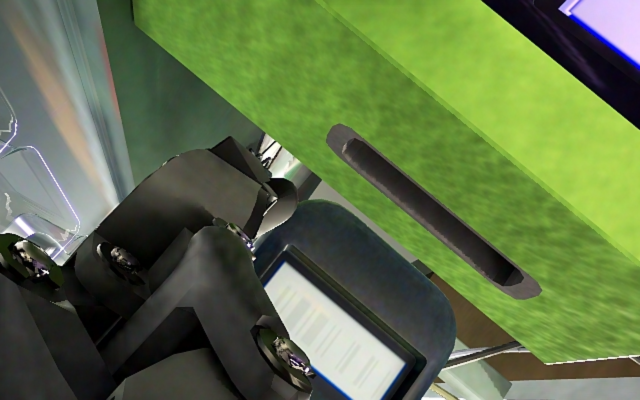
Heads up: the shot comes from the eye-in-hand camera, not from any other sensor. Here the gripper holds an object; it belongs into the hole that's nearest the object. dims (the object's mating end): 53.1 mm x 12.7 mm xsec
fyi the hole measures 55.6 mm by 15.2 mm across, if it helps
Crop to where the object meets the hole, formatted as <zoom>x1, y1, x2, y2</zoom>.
<zoom>240, 60, 580, 400</zoom>
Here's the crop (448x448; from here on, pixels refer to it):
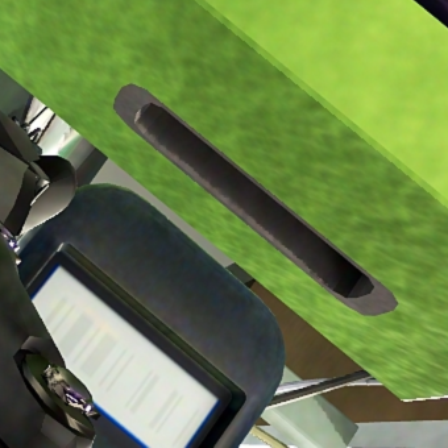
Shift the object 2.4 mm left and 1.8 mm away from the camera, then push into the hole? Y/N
No. That move goes the wrong way. Swing the object's tail end 5 degrees toward the camera, pivoting on its leading end. Turn it 8 degrees counterclockwise, as seen from its tail end. Move the object 2.4 mm right and 1.8 mm away from the camera. Then slide it straight in.
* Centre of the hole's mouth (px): (250, 203)
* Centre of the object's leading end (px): (199, 249)
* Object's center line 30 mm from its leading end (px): (100, 380)
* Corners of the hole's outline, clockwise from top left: (148, 96), (382, 289), (345, 301), (129, 124)
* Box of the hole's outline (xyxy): [129, 96, 382, 301]
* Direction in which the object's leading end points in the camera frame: [0.61, -0.75, 0.26]
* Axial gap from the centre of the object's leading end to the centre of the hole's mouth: 14.7 mm
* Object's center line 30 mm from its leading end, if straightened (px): (100, 378)
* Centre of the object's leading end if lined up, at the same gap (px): (207, 260)
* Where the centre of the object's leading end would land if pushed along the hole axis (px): (243, 192)
